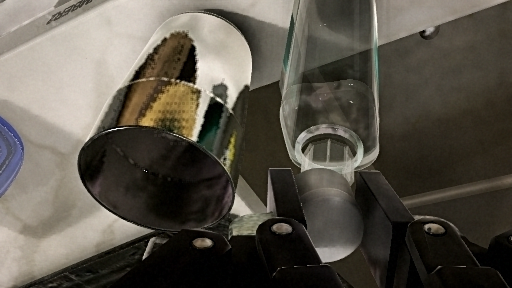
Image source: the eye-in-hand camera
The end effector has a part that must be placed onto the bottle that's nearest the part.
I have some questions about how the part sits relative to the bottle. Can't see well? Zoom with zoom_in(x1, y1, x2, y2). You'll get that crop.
zoom_in(240, 90, 400, 250)
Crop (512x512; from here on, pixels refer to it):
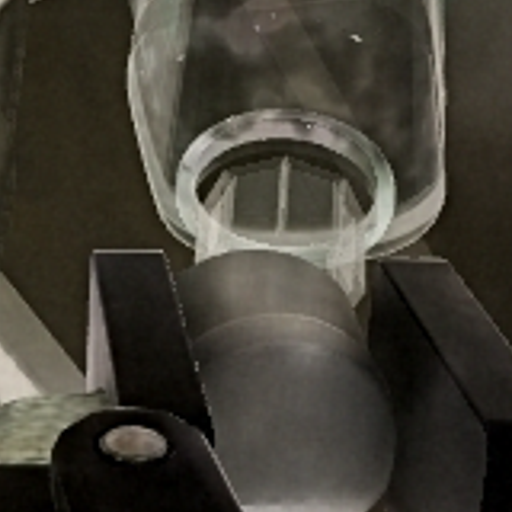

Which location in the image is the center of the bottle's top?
[277, 287]

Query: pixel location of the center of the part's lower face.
[246, 347]

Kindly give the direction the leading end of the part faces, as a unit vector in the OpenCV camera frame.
[-0.06, -0.43, 0.90]

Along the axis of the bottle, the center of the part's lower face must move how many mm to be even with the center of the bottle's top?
10.0 mm

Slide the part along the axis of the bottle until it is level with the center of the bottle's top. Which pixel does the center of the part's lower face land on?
[252, 274]

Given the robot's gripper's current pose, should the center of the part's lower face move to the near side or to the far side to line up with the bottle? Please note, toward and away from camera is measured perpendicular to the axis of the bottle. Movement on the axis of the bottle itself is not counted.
far side

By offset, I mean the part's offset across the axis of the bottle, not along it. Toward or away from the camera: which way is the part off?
Toward the camera

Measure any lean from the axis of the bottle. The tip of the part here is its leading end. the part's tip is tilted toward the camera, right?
no

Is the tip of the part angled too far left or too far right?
Too far left

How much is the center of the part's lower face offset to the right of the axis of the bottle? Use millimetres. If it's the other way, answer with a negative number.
-2.8

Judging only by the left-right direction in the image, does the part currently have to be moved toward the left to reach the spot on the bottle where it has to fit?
No

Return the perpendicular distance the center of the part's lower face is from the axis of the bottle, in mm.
3.3
